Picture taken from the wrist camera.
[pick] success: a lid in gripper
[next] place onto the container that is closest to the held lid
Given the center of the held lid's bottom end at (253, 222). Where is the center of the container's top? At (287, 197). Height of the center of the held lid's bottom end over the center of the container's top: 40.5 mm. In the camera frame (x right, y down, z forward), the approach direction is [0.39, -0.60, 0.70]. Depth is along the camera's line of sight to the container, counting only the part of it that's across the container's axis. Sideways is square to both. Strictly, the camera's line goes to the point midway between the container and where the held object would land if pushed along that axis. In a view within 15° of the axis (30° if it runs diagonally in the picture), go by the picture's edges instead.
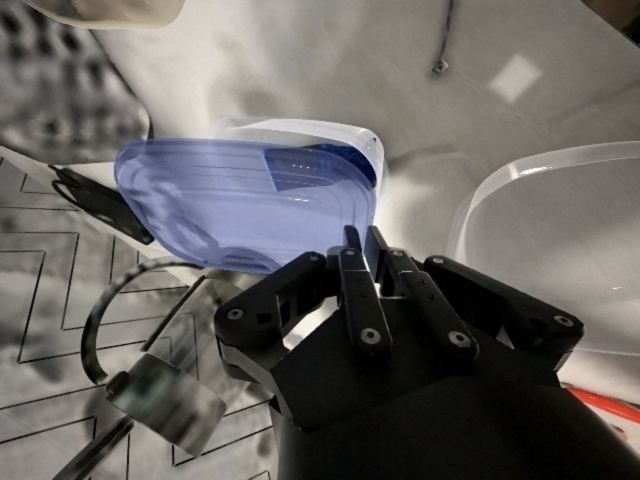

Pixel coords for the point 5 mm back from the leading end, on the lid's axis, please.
(251, 227)
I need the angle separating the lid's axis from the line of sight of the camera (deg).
51°
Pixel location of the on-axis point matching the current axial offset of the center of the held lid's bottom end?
(259, 225)
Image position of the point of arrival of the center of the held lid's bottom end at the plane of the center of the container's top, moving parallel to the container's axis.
(282, 194)
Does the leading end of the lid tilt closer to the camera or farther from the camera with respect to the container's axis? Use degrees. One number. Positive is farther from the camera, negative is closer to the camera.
+5
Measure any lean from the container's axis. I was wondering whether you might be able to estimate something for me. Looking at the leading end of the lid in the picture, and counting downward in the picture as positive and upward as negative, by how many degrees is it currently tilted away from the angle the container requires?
-21°
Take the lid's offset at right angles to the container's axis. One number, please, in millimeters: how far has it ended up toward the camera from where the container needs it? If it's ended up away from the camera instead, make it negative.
-2.1 mm
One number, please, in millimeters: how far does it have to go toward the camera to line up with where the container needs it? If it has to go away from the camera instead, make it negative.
+2.1 mm
